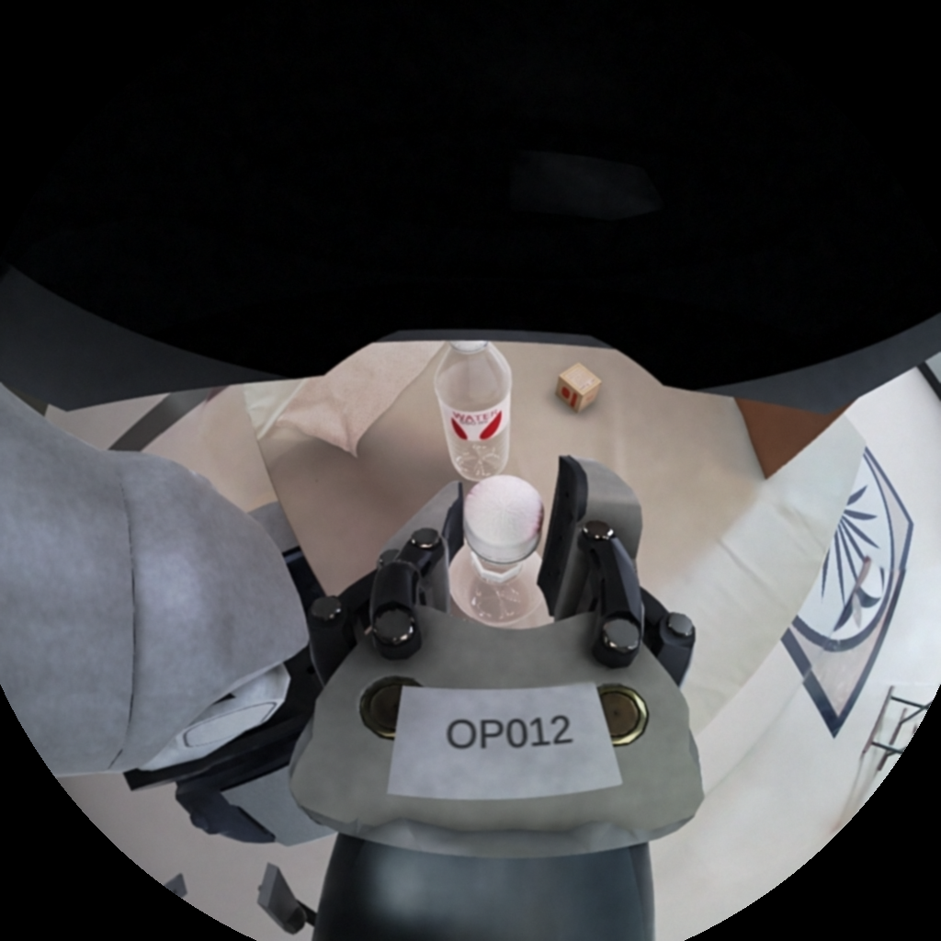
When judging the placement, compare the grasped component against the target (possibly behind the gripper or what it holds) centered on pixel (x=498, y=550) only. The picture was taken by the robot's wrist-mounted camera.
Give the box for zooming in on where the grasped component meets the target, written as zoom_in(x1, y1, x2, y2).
zoom_in(410, 460, 560, 610)
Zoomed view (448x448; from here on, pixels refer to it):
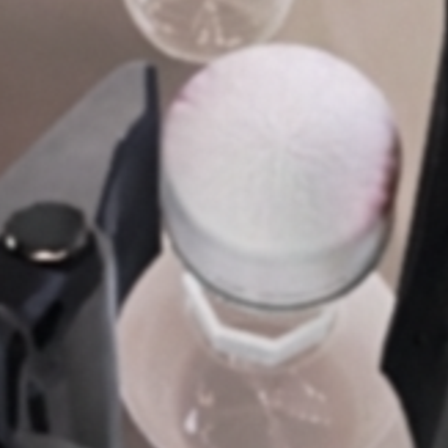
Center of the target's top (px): [266, 269]
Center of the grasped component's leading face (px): [279, 203]
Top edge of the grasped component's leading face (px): [274, 101]
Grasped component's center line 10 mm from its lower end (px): [282, 174]
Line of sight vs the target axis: 14 degrees
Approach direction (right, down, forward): [0.05, 0.45, 0.89]
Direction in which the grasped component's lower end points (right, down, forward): [0.04, 0.54, 0.84]
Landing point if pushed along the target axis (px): [272, 253]
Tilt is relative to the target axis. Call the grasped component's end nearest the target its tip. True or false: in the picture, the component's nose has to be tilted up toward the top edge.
True
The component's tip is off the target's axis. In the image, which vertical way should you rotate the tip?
Up
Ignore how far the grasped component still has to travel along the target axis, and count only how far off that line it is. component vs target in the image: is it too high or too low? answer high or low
high
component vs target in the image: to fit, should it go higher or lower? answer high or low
low
